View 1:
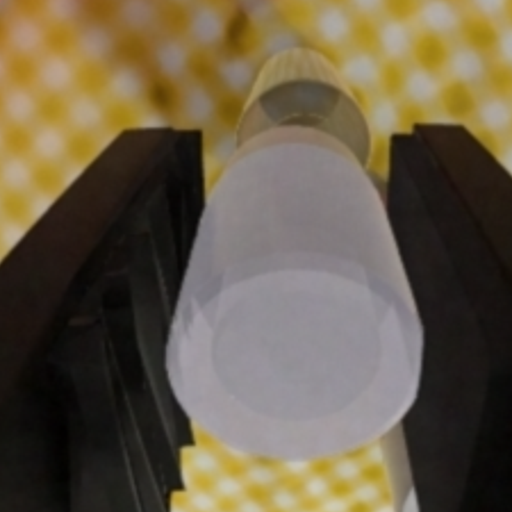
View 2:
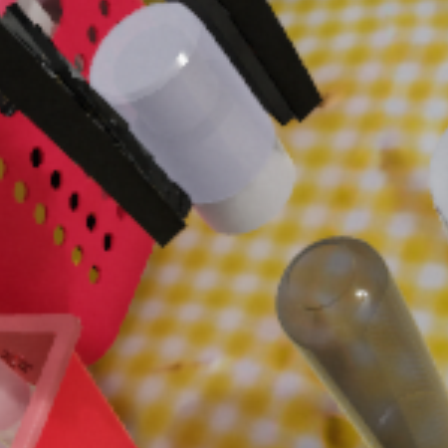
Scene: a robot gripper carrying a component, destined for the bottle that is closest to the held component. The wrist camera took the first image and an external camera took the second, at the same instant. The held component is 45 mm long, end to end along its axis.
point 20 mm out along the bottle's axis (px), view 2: (287, 225)
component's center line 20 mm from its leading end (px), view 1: (294, 255)
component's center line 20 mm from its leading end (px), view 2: (204, 130)
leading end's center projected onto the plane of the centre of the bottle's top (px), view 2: (306, 274)
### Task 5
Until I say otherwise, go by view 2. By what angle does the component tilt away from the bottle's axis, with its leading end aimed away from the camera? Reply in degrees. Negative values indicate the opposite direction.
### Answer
2.4
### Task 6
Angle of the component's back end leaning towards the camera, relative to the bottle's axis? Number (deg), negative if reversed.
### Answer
2.4
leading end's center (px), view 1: (293, 198)
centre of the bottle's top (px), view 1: (304, 156)
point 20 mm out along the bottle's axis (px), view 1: (306, 185)
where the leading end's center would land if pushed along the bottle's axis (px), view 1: (292, 145)
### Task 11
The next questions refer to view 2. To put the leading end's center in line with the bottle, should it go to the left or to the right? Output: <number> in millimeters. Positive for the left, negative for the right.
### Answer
-2.7
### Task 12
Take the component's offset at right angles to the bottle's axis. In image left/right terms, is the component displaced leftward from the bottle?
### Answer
Yes
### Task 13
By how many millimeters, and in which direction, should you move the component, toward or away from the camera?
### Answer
2.3 mm toward the camera
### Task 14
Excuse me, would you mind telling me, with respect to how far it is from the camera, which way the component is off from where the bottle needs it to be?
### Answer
Too far from the camera
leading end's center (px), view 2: (246, 188)
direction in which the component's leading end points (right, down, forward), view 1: [-0.02, -0.47, 0.88]
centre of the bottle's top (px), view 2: (319, 273)
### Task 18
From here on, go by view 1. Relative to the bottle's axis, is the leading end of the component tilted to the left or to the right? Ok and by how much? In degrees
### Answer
0.1° left
